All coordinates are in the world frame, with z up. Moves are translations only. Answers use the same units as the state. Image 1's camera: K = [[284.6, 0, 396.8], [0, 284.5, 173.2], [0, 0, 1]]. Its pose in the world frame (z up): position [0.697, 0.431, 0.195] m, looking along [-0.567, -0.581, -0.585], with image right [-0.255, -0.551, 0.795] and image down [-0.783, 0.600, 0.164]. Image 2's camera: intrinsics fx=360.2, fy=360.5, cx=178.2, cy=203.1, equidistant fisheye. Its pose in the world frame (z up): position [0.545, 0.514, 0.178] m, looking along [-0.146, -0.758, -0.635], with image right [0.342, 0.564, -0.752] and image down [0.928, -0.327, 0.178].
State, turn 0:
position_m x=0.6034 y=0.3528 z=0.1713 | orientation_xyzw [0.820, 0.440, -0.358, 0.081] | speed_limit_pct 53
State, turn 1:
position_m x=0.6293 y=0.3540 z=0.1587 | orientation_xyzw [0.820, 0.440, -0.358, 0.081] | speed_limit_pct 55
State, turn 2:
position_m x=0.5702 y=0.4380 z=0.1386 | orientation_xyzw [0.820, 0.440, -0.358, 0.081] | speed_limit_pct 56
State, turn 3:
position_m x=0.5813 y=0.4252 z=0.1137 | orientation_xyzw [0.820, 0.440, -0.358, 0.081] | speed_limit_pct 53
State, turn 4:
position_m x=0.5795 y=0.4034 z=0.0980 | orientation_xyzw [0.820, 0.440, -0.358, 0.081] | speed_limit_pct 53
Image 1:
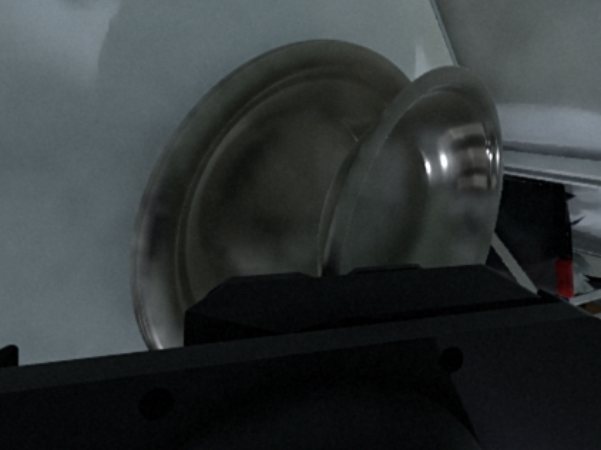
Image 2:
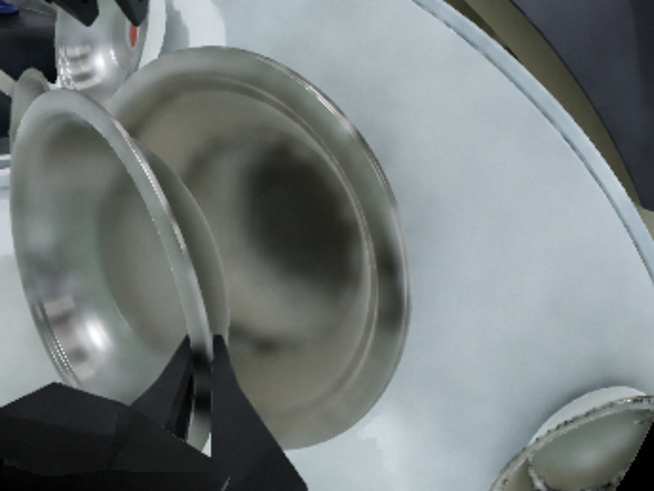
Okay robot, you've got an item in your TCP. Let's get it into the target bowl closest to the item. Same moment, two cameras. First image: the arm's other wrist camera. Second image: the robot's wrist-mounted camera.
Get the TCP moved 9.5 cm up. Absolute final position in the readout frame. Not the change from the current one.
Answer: x=0.5795 y=0.4034 z=0.1930
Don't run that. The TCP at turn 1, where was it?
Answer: x=0.6293 y=0.3540 z=0.1587
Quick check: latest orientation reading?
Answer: [0.820, 0.440, -0.358, 0.081]
